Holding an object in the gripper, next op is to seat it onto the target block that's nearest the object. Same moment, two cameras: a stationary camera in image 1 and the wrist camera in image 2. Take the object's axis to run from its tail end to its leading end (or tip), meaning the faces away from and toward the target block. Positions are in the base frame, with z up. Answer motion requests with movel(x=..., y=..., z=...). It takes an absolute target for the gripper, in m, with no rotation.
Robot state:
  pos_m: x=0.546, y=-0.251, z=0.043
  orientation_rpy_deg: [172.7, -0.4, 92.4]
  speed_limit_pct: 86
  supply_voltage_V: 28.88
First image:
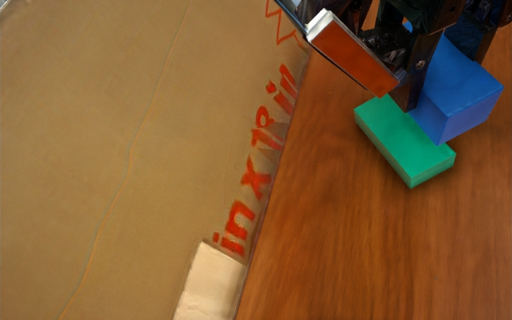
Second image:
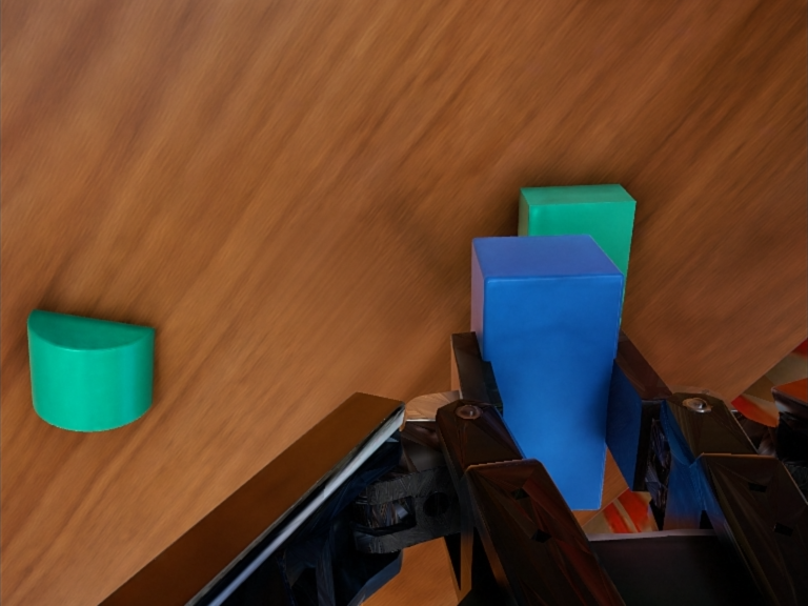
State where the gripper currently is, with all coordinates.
x=0.546, y=-0.251, z=0.043
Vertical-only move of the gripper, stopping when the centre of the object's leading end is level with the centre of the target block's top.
movel(x=0.546, y=-0.251, z=0.025)
